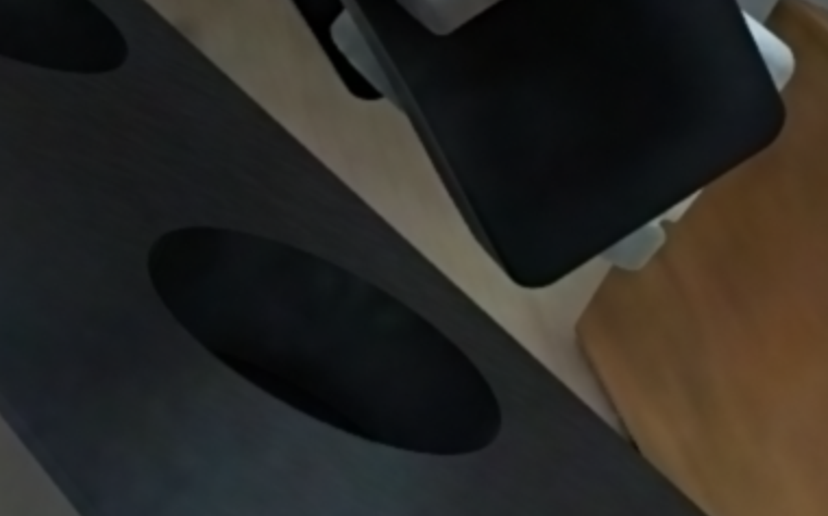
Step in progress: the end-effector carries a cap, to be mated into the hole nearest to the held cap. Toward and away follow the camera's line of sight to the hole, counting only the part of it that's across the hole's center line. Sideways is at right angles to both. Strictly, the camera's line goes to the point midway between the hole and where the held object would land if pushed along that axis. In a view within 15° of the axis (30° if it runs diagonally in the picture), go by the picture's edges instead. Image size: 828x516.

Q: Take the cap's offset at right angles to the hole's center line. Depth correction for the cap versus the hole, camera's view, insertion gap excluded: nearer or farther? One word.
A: nearer

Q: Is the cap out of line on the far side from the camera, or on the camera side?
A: On the far side from the camera, 3.5 mm.

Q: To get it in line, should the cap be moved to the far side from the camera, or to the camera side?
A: To the camera side, 3.5 mm.

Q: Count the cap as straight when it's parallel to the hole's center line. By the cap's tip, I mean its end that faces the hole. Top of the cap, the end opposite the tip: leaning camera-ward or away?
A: Away

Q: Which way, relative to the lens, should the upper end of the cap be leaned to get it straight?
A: Toward the lens

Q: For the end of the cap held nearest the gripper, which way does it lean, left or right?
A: right

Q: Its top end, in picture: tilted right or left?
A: right

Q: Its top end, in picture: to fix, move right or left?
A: left

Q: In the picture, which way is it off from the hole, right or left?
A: right

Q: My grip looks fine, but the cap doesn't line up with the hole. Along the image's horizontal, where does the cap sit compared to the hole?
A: To the right of it.
